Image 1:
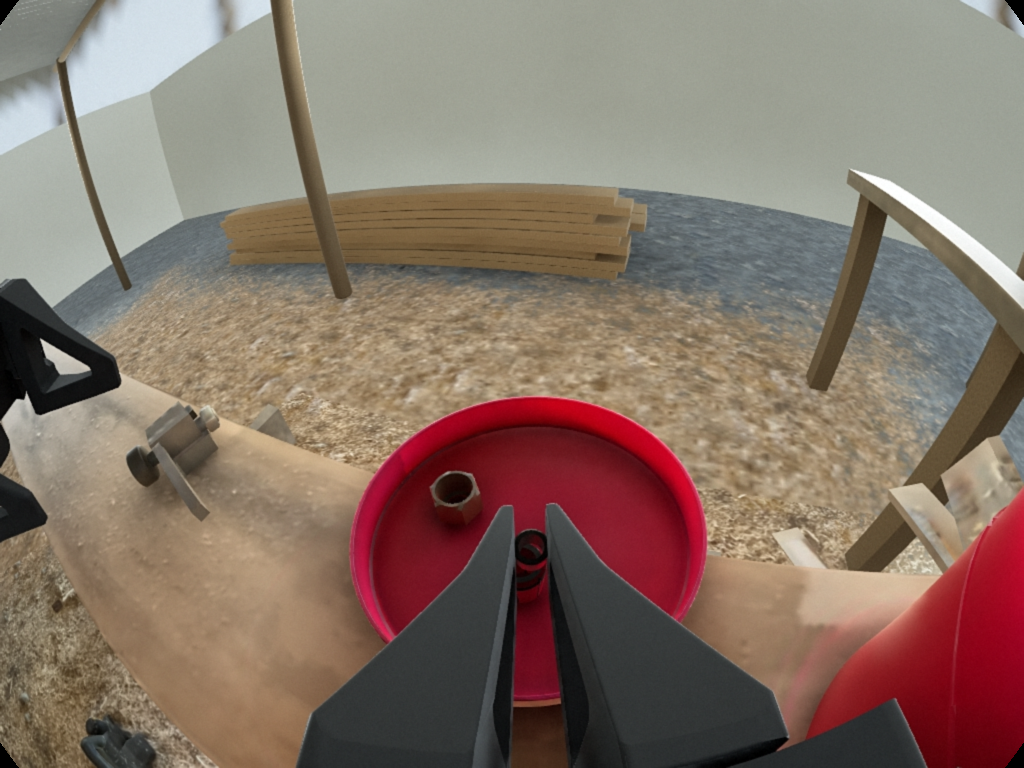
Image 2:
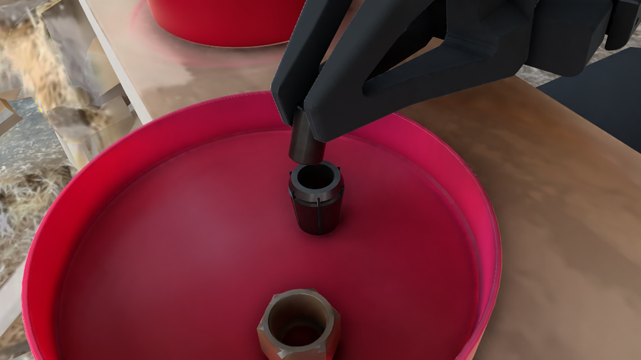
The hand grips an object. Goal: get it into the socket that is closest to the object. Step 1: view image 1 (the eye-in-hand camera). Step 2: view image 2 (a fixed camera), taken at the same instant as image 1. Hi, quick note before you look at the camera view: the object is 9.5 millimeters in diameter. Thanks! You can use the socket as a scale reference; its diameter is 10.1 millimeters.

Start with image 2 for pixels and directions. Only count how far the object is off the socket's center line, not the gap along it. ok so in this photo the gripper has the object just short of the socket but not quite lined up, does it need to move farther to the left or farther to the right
farther to the right

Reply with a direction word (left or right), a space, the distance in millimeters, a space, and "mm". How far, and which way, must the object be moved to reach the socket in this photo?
right 2 mm

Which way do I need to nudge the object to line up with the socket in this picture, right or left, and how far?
Right, 2 mm

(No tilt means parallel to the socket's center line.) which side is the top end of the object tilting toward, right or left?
right

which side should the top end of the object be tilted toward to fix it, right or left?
left

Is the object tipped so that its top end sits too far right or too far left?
right

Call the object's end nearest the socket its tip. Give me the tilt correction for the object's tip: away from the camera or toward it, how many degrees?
Away from the camera, 16°

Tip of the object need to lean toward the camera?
No

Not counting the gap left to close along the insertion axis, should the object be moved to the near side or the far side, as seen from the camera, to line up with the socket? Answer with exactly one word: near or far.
near

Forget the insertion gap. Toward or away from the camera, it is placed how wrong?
Too far away from the camera

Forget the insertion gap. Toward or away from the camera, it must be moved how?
Toward the camera
